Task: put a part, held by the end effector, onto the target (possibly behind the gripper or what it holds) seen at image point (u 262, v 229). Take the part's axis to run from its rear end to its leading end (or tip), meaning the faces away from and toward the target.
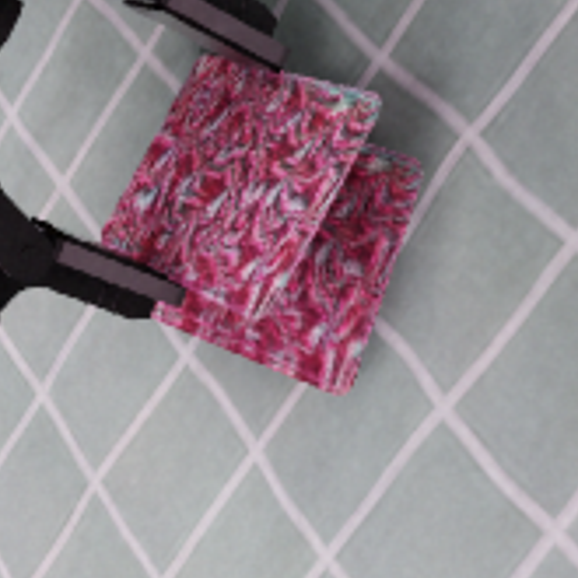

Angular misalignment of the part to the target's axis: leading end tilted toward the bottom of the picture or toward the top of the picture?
down
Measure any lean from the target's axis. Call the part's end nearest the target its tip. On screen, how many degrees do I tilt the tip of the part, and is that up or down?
16°, up
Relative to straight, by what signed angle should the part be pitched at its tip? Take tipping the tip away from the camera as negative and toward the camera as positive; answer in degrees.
-11°
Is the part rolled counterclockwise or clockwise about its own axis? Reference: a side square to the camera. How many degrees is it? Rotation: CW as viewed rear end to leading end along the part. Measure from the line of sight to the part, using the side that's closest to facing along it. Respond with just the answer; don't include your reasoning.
counterclockwise, 5°
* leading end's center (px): x=208, y=215
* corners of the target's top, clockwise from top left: x=190, y=84, x=428, y=162, x=345, y=397, x=124, y=285
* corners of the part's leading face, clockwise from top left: x=165, y=124, x=344, y=183, x=261, y=326, x=96, y=240
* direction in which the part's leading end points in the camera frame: [0.70, 0.44, 0.57]
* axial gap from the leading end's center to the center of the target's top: 1.94 cm
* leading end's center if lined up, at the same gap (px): x=207, y=214
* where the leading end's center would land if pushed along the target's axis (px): x=263, y=229
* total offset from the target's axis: 0.04 cm
